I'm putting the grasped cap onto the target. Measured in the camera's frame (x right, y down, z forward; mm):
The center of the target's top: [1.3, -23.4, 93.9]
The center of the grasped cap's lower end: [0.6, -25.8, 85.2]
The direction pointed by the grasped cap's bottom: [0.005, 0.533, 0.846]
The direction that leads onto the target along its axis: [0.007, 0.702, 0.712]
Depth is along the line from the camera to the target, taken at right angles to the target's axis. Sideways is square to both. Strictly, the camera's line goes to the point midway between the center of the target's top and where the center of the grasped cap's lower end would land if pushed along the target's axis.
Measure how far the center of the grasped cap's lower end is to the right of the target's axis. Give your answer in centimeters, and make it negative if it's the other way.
-0.1

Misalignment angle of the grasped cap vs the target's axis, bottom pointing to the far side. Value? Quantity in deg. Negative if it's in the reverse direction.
12

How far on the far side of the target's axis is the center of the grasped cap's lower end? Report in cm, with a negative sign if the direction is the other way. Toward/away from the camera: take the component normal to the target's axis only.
-0.4

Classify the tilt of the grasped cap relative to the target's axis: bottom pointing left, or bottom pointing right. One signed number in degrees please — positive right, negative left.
0
